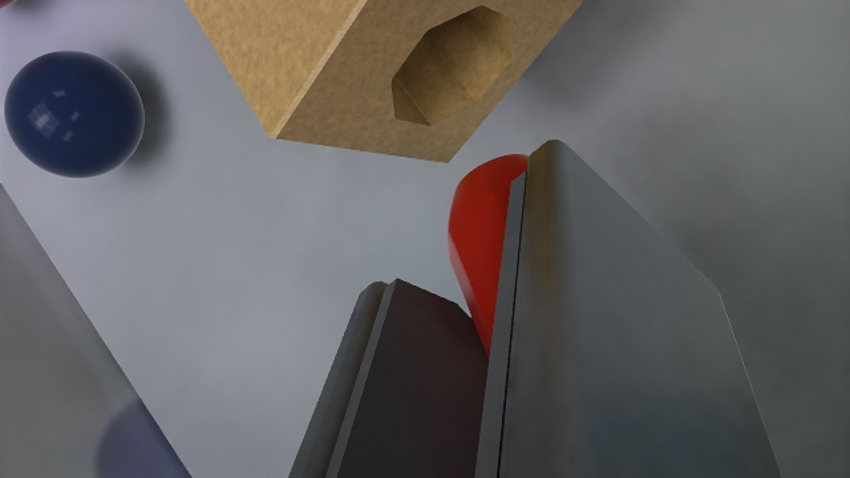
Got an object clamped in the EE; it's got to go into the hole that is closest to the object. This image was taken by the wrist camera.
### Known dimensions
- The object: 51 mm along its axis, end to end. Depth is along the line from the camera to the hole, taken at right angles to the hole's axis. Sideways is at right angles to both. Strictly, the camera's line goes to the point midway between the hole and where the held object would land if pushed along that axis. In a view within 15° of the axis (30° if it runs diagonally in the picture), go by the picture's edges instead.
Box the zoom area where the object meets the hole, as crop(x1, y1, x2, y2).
crop(270, 0, 590, 320)
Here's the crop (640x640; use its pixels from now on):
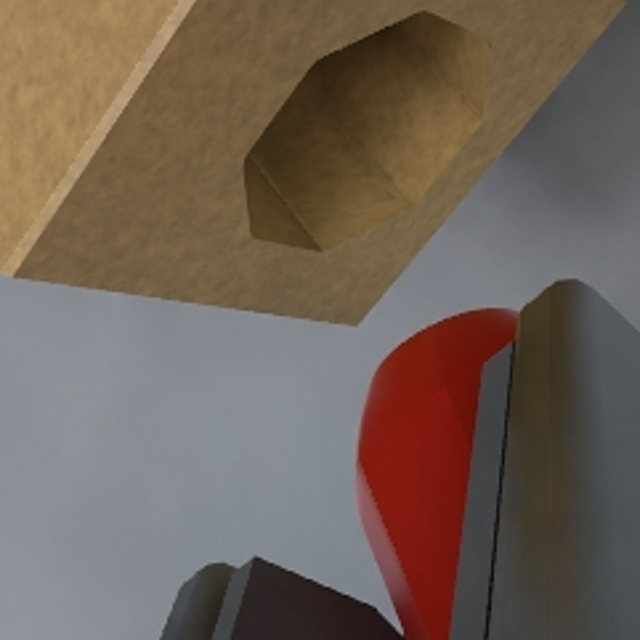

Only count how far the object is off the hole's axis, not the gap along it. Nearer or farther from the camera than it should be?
farther

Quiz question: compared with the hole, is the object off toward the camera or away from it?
Away from it

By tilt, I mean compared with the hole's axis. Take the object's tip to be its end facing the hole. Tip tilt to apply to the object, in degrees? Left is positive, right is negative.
+11.8°

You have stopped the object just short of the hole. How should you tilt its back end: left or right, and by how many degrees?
Right, 11.8°
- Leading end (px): (451, 360)
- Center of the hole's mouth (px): (369, 140)
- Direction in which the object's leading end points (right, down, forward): [-0.32, -0.84, 0.44]
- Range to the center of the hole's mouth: 9.5 cm
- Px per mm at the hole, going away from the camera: 8.8
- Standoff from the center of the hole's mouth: 14.8 mm
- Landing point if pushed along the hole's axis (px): (326, 202)
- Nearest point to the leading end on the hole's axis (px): (500, 299)
